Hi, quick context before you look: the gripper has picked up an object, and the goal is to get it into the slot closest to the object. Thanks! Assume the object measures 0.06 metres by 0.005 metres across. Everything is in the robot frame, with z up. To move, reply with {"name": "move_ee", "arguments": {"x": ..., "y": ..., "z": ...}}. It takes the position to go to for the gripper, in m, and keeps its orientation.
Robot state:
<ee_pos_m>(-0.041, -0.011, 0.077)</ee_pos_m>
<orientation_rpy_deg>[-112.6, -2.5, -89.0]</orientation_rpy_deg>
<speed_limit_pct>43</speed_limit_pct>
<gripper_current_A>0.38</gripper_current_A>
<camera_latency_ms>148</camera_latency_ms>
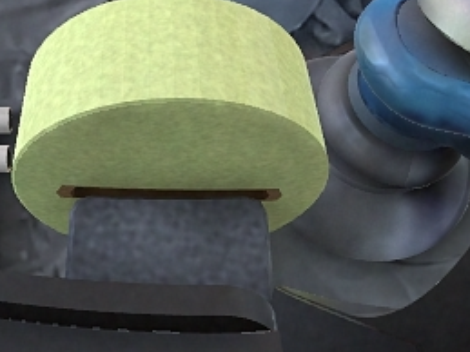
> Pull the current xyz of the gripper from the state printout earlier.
(-0.041, -0.011, 0.077)
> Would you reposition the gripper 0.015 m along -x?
{"name": "move_ee", "arguments": {"x": -0.056, "y": -0.011, "z": 0.077}}
